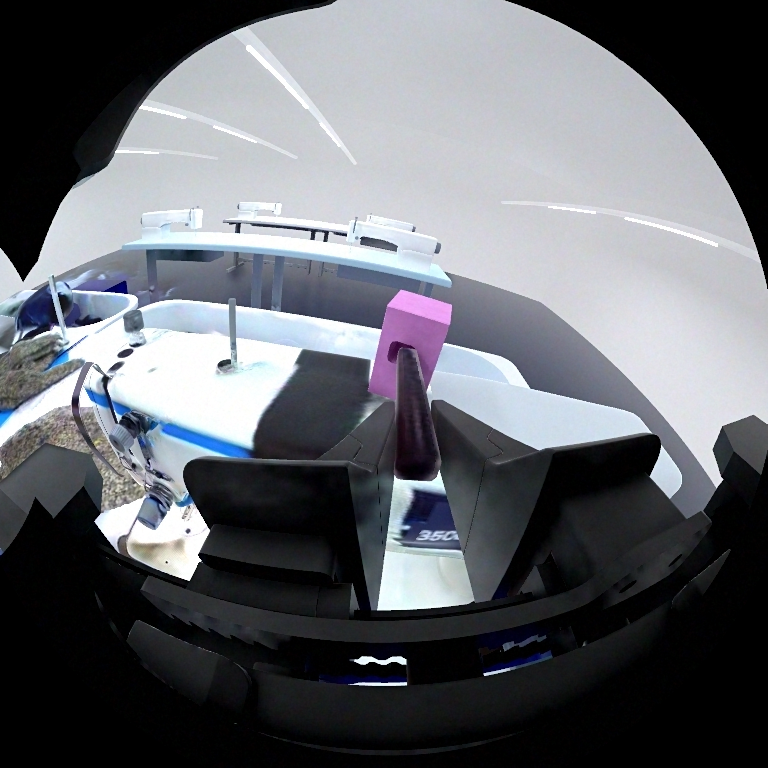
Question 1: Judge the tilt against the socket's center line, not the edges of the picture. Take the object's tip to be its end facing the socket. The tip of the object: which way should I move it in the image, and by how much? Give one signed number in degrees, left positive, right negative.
-11°
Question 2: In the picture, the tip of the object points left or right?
left
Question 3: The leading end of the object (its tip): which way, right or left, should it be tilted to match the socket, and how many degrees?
Right, 11°
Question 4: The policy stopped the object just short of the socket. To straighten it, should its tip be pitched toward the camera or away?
Its tip should be pitched toward the camera.
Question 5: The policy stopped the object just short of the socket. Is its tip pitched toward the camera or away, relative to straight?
Its tip is pitched away from the camera.
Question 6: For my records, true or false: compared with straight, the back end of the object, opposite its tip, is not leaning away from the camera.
True
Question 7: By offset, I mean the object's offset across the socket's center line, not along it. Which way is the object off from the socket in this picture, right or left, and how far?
Right, 3.2 mm
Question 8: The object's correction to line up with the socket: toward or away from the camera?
Away
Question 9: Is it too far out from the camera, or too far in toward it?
Too far in toward the camera, 2.2 mm.
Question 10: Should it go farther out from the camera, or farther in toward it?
Farther out from the camera, 2.2 mm.
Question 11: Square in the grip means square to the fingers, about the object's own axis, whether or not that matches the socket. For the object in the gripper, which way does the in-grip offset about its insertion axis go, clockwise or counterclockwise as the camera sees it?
clockwise
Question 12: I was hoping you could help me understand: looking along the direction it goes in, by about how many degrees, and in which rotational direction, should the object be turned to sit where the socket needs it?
7° clockwise
